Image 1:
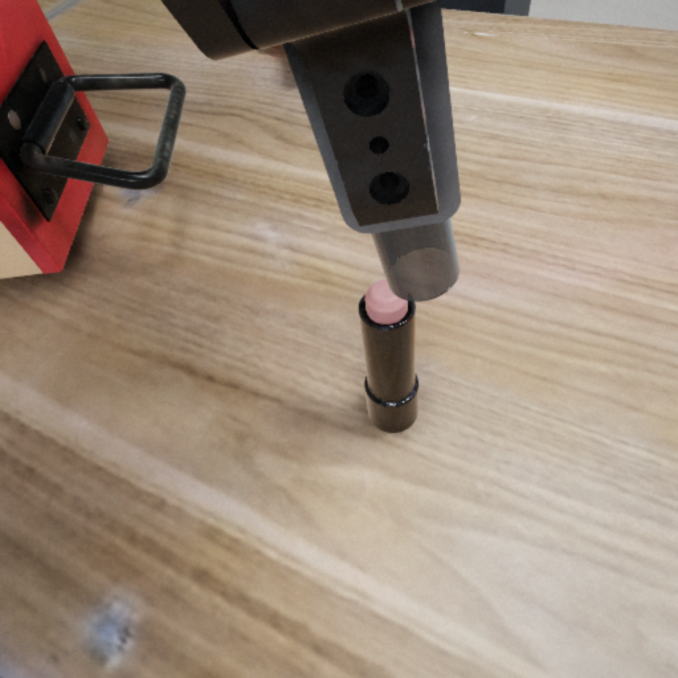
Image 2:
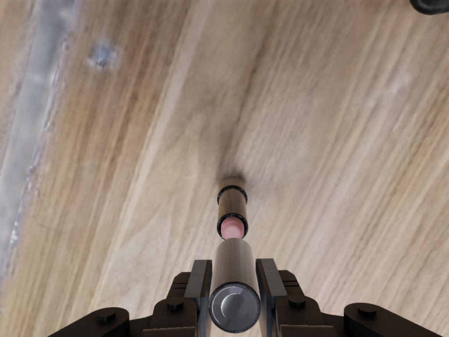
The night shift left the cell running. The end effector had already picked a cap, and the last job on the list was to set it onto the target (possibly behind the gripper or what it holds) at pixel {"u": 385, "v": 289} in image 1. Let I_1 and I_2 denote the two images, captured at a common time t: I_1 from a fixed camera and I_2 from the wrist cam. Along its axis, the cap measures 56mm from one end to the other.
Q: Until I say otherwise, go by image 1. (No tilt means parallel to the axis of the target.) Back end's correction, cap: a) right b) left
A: a

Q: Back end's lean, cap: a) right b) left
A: b

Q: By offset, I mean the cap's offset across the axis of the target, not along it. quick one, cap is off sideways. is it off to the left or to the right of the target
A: to the right

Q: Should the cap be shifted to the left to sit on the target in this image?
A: Yes

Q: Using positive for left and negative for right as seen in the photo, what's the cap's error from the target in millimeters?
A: -10 mm
